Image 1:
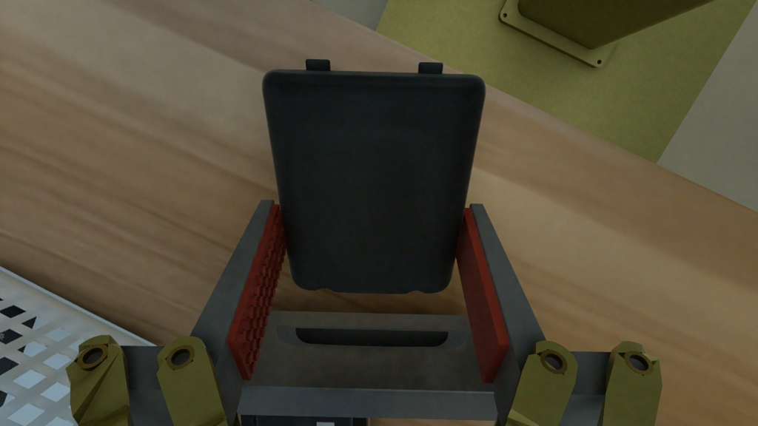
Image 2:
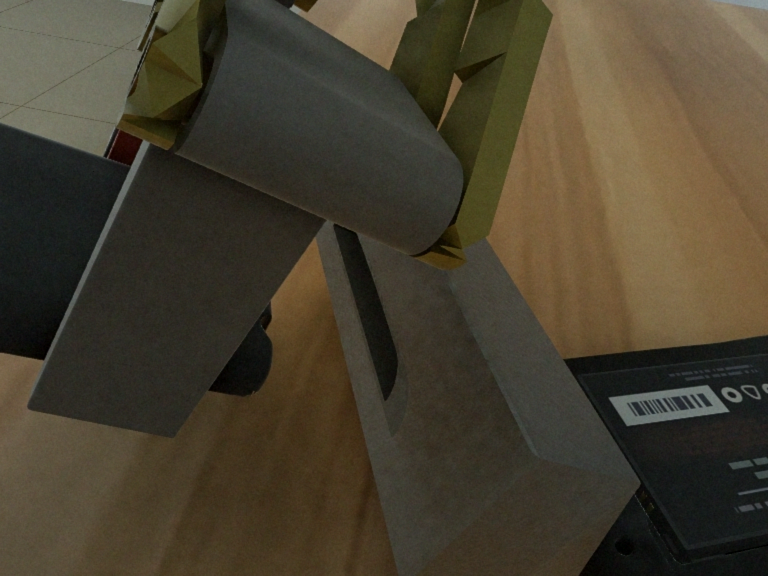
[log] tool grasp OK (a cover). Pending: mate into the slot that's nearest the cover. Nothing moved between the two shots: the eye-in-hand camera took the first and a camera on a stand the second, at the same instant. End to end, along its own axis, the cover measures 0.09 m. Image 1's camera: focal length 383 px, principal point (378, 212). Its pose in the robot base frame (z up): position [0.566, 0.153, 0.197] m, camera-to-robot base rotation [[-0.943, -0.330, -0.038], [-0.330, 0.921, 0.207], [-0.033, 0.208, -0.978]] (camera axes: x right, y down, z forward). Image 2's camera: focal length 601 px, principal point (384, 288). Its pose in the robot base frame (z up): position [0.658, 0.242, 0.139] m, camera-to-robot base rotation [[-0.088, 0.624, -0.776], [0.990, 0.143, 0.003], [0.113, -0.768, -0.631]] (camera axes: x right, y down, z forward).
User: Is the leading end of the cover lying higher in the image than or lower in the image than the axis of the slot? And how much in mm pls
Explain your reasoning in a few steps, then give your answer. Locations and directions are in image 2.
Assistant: Leading end at (267, 285), slot at (362, 286)
Gap along the axis ≈ 21.7 mm
Pushed straight in, it lands at (347, 312)
Its miss has a component of 29.1 px down in the image
Scale that way ≈ 4.08 px/mm
Offset = 29.1 / 4.08 = 7.1 mm
So: 7.1 mm lower
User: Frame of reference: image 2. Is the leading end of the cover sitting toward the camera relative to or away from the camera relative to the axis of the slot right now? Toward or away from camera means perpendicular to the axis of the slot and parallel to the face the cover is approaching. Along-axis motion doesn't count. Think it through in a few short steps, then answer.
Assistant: Image 2: leading end at (267, 285), slot at (362, 286)
Image 1: leading end at (370, 290), slot at (371, 337)
Let g be the gap along the axis, d the offset away from image 2's camera, and s the offset downward in image 2
s ≈ 7.1 mm
In image 2 it looks 20.8 mm out along the axis: 0.89 g + 0.46 d - 0.01 s = 20.8
In image 1 it looks -0.8 mm across the axis (right is positive): 0.85 d - 0.52 s = -0.8
Solving: g = 21.7 mm, d = 3.4 mm
So: away
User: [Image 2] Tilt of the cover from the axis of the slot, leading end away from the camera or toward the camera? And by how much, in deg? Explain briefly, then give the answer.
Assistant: If it were straight, the cover would be seen about 71° from end-on
It's seen about 73° from end-on
Its back end leans 73 - 71 = 2° away from the camera, so its leading end points toward the camera
So: 2 degrees toward
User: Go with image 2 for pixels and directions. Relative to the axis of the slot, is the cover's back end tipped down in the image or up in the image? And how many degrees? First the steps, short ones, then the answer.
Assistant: Leading end at (267, 285)
50 mm back along its center line: (22, 216)
If it were straight, that would be at (25, 203)
The difference has a component of 13.9 px down in the image
At about 5.26 px/mm, that's 13.9 / 5.26 = 2.6 mm
Its back end leans asin(2.6 / 50) = 3° that way, so its leading end points up in the image
So: 3 degrees down
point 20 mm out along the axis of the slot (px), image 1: (372, 309)
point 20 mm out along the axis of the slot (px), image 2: (289, 259)
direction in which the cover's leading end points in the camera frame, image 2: [0.85, 0.26, 0.46]
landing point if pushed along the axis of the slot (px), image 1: (370, 322)
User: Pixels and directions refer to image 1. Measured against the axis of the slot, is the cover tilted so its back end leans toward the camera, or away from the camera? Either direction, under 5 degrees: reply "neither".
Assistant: neither
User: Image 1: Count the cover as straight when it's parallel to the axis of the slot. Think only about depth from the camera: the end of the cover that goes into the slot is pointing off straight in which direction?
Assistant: Toward the camera
